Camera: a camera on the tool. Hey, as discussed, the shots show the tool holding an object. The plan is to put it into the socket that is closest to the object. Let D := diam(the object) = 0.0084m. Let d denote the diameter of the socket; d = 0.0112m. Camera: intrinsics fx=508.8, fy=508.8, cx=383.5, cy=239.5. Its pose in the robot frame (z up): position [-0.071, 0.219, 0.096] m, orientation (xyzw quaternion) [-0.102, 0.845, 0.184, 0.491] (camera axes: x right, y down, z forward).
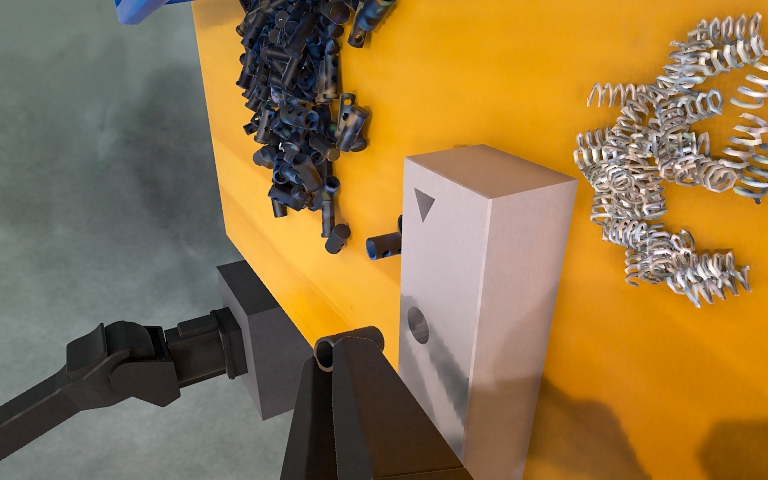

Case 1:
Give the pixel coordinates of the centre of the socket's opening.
(417, 325)

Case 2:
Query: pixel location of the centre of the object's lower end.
(373, 340)

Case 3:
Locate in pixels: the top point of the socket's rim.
(411, 306)

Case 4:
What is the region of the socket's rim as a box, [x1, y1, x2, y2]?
[407, 306, 429, 344]

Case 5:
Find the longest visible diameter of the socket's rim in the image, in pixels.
40

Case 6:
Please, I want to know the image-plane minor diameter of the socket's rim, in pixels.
18

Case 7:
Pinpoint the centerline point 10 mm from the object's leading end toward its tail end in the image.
(348, 348)

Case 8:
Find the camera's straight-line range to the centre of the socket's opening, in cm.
15.0 cm

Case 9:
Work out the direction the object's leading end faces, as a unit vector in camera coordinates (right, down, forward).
[0.63, -0.03, 0.77]

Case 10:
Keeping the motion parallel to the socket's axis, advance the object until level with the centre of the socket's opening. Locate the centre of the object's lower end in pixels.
(421, 324)

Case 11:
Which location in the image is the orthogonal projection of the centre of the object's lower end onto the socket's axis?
(370, 341)

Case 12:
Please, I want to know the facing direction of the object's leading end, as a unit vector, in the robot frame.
[0.31, 0.30, -0.90]

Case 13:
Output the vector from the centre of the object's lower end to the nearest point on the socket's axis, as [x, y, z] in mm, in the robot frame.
[1.9, 1.4, 0.0]

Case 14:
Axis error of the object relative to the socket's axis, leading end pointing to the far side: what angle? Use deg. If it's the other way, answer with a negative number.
25

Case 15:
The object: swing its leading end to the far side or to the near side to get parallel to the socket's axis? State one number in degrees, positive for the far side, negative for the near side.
-25

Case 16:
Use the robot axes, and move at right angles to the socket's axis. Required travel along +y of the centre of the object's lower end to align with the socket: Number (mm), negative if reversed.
1

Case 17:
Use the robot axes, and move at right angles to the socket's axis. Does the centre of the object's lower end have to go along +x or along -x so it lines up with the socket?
+x

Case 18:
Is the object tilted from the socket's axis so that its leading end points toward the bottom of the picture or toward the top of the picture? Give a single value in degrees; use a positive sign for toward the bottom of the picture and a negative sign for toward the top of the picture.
2

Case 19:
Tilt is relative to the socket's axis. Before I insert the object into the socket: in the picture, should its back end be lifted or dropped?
Dropped

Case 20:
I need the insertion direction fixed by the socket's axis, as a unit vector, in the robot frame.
[0.00, 0.00, -1.00]

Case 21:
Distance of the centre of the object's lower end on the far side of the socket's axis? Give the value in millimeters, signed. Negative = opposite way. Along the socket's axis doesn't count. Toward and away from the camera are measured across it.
-2

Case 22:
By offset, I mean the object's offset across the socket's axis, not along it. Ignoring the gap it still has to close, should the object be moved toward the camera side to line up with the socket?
No
